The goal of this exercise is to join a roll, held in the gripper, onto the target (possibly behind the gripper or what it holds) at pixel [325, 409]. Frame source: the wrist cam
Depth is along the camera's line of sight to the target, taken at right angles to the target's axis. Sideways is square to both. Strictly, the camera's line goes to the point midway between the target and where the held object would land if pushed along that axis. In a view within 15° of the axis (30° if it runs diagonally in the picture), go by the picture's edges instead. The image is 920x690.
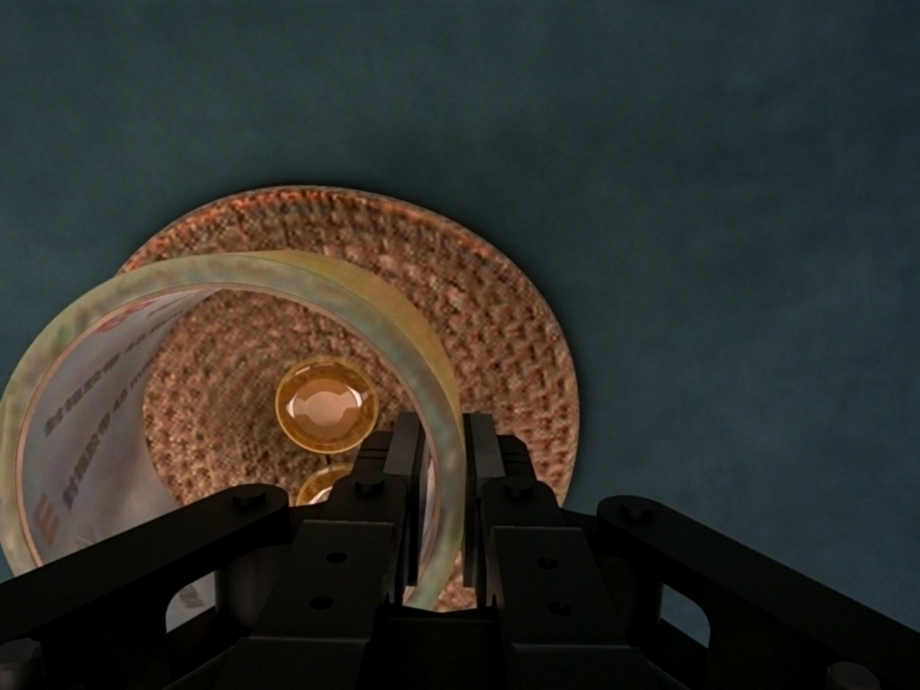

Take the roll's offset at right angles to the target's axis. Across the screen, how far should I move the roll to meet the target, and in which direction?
7.0 mm to the right
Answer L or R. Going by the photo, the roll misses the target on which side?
L
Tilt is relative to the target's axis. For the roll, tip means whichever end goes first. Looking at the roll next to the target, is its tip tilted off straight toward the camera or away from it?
Its tip is tilted off away from the camera.
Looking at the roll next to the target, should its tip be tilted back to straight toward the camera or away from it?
Its tip should be tilted back toward the camera.
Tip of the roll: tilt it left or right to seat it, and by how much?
Left by 3.7°
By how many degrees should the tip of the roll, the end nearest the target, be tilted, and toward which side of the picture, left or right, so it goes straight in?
3.7° to the left
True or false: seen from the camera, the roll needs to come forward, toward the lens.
False
